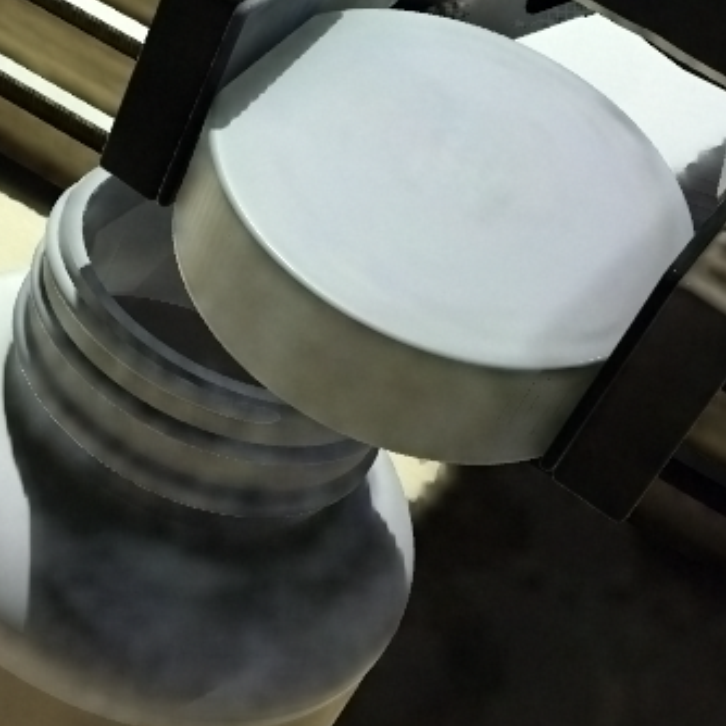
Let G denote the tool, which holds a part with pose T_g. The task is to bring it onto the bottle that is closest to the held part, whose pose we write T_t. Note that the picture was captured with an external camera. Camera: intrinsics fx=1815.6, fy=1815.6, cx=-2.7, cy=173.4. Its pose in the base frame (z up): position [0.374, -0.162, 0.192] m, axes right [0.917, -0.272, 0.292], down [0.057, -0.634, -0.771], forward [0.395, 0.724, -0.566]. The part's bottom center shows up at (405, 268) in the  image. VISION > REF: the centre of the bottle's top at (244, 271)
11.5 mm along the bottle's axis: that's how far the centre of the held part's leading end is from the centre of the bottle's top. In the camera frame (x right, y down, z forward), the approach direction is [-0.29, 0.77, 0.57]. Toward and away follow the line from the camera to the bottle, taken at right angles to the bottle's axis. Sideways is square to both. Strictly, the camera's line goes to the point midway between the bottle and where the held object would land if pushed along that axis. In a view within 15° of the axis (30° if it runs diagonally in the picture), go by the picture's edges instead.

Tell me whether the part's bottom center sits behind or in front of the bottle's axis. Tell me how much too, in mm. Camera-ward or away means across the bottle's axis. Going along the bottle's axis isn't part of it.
5.2 mm in front

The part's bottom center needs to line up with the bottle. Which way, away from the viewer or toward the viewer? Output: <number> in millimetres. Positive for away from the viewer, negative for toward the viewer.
+5.2

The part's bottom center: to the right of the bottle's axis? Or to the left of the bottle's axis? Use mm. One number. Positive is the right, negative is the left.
+12.0

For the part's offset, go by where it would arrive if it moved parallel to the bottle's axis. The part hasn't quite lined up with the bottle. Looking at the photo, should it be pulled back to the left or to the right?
It should be pulled back to the left.

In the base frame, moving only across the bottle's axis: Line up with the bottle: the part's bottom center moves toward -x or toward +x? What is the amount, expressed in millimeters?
5.6 mm -x

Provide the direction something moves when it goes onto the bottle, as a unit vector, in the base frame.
[0.00, 0.00, -1.00]

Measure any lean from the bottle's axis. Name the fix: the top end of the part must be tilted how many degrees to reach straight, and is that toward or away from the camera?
11 degrees away from the camera

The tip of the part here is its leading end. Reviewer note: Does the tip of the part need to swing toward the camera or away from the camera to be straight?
The tip needs to swing 11° toward the camera.

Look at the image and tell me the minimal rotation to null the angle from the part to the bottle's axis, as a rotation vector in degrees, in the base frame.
[-7, 9, 0]

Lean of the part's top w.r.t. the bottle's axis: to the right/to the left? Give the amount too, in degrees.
3° left

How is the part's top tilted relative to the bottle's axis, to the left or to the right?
left

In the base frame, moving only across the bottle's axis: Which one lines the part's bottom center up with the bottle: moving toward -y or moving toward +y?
+y

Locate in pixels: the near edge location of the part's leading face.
(330, 431)

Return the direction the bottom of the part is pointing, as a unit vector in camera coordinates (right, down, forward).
[-0.17, 0.69, 0.70]

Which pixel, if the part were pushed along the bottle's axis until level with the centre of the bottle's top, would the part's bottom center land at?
(350, 366)
